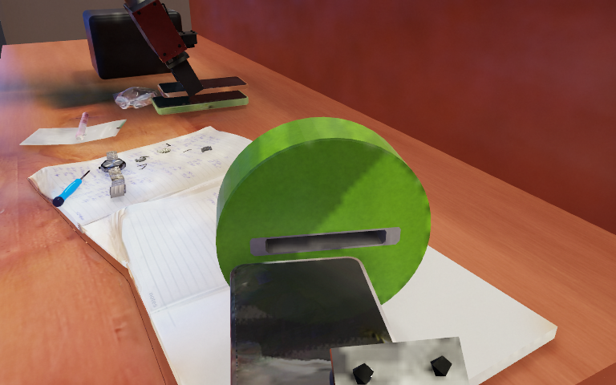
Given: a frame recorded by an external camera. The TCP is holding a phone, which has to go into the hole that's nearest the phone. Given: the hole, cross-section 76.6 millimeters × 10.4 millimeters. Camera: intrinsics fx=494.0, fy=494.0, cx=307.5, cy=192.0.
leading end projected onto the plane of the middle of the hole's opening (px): (291, 247)
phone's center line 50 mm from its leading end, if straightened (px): (309, 323)
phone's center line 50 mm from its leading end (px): (308, 322)
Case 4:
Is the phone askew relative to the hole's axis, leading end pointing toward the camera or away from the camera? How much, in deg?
away, 1 degree
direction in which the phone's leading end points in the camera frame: [-0.14, -0.43, 0.89]
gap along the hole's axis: 20.2 mm
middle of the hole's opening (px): (326, 241)
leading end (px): (296, 265)
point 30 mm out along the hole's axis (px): (336, 269)
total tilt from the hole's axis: 1 degree
